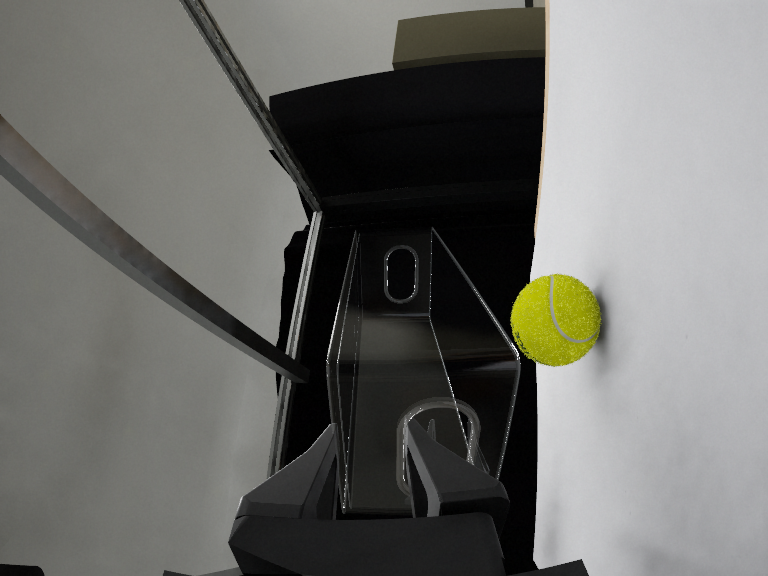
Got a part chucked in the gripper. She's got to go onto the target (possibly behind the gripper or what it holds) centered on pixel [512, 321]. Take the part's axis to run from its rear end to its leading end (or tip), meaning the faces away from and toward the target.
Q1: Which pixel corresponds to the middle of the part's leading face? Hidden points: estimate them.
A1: [454, 328]
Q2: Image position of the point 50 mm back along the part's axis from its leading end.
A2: [383, 330]
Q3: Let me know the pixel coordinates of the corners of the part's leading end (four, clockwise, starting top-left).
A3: [432, 225], [523, 357], [489, 520], [429, 318]
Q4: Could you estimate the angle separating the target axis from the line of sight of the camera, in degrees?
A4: 87 degrees
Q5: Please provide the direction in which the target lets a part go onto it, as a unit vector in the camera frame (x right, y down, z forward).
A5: [0.97, -0.04, -0.25]
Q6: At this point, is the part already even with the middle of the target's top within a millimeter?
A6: No
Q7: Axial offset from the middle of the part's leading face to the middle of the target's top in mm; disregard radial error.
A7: 41.1 mm
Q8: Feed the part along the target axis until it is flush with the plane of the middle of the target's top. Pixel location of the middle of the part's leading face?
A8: [513, 326]
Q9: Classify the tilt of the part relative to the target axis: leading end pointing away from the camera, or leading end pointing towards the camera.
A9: Away
